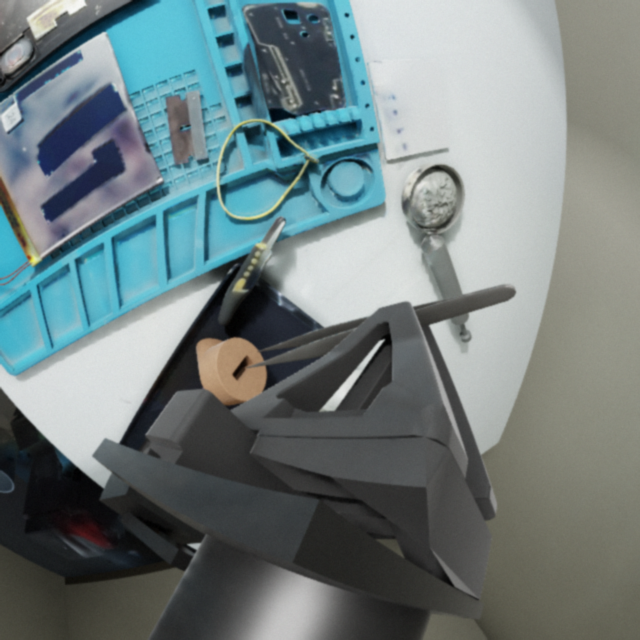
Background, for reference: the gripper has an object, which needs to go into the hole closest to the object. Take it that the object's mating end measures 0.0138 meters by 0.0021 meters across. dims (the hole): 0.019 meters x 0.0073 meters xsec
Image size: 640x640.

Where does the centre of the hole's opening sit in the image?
(243, 368)
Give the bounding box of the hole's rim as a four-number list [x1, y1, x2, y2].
[231, 354, 253, 383]
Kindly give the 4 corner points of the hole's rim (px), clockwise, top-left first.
(246, 354), (253, 363), (239, 383), (231, 374)
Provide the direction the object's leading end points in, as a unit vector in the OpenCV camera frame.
[-0.80, 0.24, 0.56]
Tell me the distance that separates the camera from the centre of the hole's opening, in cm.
20.2 cm
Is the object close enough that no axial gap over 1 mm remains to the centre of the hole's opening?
no
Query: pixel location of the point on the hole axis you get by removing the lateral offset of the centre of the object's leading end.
(263, 361)
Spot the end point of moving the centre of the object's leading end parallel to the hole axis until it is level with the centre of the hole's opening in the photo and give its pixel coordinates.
(231, 367)
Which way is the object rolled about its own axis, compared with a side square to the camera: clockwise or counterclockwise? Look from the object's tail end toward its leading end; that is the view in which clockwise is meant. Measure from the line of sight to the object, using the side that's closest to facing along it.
counterclockwise
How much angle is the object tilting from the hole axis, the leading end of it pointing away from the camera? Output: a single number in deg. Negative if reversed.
1
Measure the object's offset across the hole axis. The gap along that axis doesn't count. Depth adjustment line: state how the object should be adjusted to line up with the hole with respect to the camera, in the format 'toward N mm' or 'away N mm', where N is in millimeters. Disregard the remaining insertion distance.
away 8.3 mm
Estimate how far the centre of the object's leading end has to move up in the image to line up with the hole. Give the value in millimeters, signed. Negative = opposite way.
-3.2
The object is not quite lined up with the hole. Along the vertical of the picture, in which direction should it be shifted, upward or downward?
Downward
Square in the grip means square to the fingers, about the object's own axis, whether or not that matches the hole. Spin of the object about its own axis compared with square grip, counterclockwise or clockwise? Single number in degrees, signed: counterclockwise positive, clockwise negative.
-3
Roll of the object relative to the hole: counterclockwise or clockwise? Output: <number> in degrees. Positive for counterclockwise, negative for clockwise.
3
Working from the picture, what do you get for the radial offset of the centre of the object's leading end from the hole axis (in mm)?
8.9 mm
